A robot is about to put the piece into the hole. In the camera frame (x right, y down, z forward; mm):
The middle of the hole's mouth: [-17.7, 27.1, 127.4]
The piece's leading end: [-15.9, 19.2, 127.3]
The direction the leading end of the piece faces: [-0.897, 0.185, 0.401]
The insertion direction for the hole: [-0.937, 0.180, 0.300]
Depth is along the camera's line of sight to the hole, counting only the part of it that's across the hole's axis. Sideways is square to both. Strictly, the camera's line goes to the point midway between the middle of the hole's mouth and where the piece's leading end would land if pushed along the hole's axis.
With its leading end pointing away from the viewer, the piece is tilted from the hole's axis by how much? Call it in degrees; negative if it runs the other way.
6.2
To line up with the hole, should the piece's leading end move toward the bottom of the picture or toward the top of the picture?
Down
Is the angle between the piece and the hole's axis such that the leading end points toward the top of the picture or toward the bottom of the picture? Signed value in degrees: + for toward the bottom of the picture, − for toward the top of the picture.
-0.4
